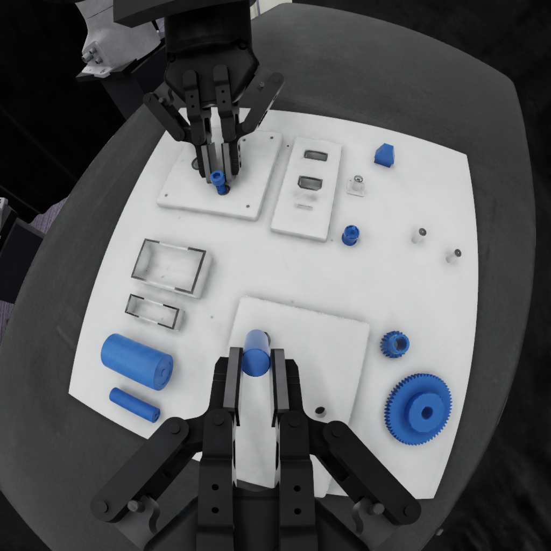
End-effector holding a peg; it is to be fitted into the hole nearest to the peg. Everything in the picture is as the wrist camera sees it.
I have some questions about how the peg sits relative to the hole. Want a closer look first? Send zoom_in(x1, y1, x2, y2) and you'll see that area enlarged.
zoom_in(210, 280, 310, 380)
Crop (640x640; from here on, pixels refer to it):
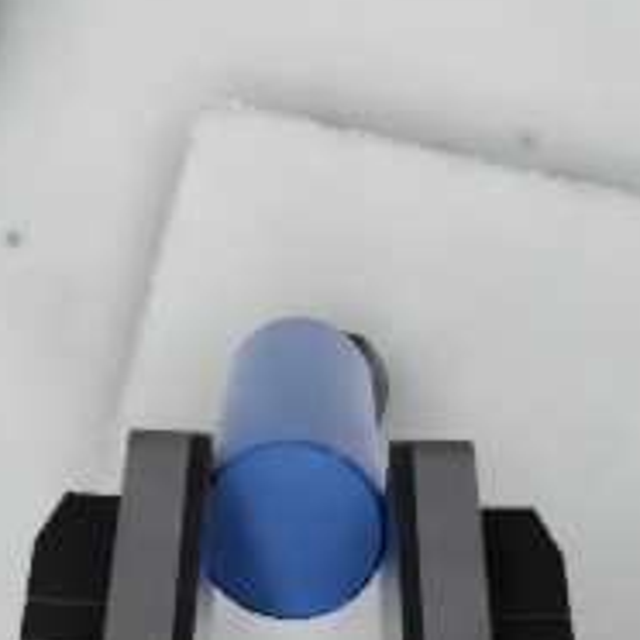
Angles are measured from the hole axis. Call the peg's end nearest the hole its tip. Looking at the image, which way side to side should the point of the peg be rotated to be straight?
Right
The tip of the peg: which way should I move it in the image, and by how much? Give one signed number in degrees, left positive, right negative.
-8°
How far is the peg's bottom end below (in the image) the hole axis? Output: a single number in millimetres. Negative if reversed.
0.2
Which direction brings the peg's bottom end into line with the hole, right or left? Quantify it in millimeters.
0.2 mm left
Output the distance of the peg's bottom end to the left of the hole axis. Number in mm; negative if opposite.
-0.2
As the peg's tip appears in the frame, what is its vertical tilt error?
Tip tilted up
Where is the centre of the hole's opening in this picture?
(318, 390)
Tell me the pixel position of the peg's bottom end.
(298, 386)
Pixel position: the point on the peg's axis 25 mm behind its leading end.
(296, 449)
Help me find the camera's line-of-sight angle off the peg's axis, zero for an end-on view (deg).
14
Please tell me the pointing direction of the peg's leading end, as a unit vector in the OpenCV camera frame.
[-0.06, -0.01, 1.00]
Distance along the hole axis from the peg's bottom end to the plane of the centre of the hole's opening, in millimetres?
Unclear from nearly end-on: roughly 12 to 34 mm. A look from the side would help.
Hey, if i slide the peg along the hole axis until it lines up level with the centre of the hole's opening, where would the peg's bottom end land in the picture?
(320, 392)
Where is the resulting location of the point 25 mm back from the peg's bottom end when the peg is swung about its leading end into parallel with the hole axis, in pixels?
(261, 376)
